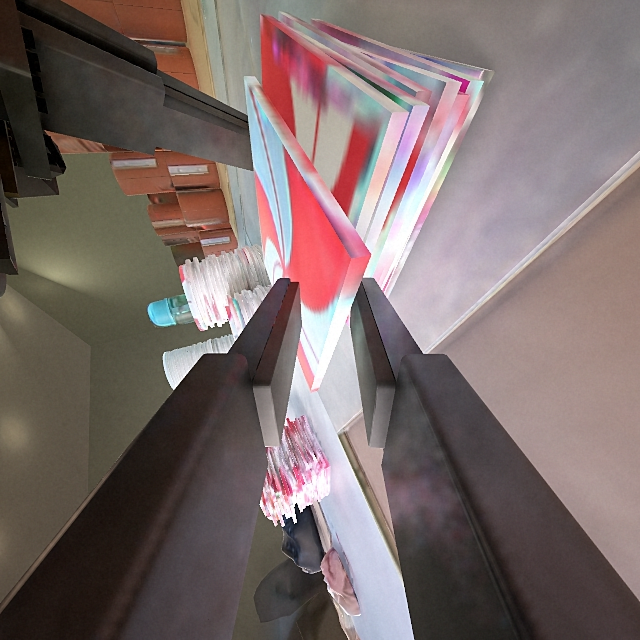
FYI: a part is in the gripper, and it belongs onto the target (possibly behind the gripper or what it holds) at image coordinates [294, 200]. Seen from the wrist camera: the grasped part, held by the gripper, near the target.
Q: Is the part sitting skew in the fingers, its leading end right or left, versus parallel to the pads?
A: Right
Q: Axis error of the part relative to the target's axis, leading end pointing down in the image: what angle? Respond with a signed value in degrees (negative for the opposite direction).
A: 0
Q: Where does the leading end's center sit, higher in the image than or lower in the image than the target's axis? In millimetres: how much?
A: 26.2 mm lower
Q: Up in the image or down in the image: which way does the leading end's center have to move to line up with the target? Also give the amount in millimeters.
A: 26.2 mm up
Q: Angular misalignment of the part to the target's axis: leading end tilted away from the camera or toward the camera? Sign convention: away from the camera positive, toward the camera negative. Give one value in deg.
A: -4
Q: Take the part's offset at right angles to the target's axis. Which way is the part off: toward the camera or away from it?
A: Toward the camera, 9.7 mm.
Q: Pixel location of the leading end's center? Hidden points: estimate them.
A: [291, 260]
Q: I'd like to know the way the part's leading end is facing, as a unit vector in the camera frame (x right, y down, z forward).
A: [0.93, -0.25, 0.28]
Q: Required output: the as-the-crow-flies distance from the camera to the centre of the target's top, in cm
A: 13.1 cm
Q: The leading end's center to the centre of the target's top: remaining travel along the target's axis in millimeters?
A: 9.9 mm
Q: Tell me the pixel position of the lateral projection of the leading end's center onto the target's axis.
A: [275, 202]
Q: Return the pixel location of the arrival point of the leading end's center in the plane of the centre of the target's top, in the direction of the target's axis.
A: [311, 256]
